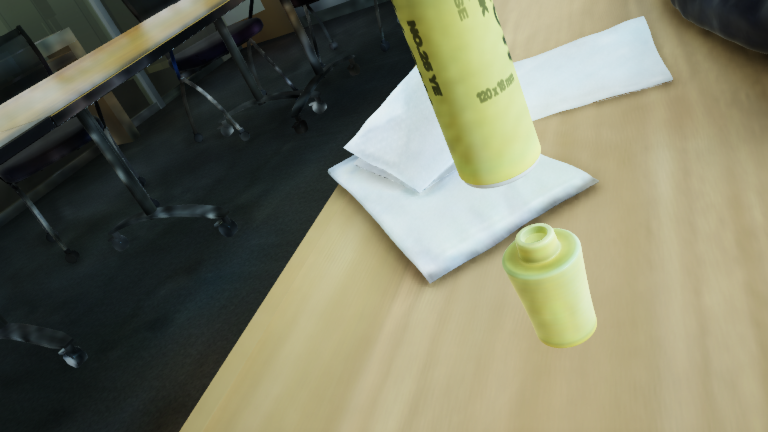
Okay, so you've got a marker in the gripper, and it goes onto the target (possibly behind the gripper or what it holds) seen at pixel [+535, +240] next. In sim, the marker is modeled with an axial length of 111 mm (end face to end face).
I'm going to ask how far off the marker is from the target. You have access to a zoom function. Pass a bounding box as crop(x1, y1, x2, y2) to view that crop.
crop(330, 0, 660, 330)
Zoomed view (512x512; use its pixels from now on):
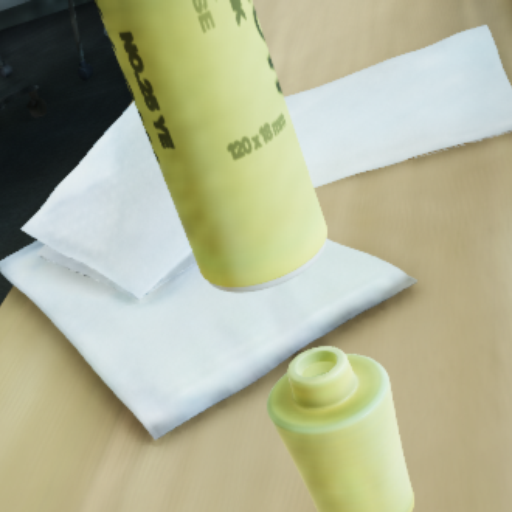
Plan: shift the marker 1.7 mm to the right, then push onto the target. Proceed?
Yes. It's already straight, so go ahead.
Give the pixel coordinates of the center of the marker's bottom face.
[265, 257]
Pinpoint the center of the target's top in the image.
[319, 372]
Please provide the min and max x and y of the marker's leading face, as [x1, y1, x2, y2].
[203, 220, 330, 295]
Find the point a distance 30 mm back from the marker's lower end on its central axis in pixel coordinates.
[194, 59]
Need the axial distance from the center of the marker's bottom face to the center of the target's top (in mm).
21.5 mm
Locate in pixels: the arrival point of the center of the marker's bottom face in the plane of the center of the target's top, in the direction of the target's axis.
[308, 376]
